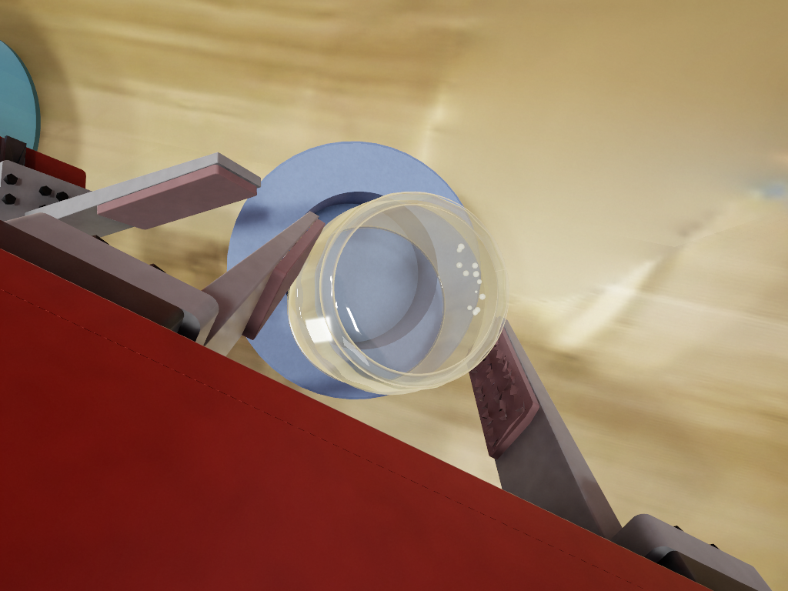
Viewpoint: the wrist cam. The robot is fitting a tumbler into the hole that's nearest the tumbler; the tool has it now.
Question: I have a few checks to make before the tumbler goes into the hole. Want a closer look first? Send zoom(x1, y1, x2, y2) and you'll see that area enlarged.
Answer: zoom(200, 60, 560, 420)
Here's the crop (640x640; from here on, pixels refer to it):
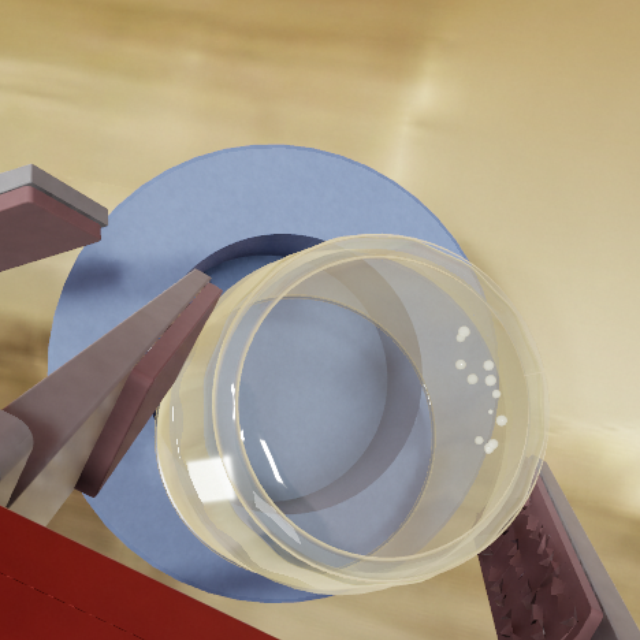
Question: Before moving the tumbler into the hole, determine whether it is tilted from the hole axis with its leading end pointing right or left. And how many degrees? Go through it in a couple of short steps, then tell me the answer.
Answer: Leading end at (300, 434)
50 mm back along its center line: (343, 420)
If it were straight, that would be at (352, 442)
The difference has a component of 8.7 px left
At about 4.8 px/mm, that's 8.7 / 4.8 = 1.8 mm
Its tail end leans asin(1.8 / 50) = 2° that way, so its leading end points right
So: 2° right
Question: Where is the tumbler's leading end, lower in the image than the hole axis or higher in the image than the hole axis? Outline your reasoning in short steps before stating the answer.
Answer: Leading end at (300, 434), hole at (290, 374)
Gap along the axis ≈ 10.1 mm
Pushed straight in, it lands at (292, 433)
Its miss has a component of 59.2 px down in the image
Scale that way ≈ 3.67 px/mm
Offset = 59.2 / 3.67 = 16.1 mm
So: lower
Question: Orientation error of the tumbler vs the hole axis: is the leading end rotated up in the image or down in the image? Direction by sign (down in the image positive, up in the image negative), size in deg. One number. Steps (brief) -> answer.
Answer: Leading end at (300, 434)
50 mm back along its center line: (343, 420)
If it were straight, that would be at (352, 442)
The difference has a component of 21.5 px up in the image
At about 4.98 px/mm, that's 21.5 / 4.98 = 4.3 mm
Its tail end leans asin(4.3 / 50) = 5° that way, so its leading end points down in the image
So: 5
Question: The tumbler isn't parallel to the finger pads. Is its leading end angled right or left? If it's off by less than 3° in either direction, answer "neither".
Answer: neither
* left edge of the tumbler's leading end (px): (154, 436)
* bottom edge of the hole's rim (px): (290, 514)
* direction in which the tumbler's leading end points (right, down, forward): [-0.23, 0.08, 0.97]
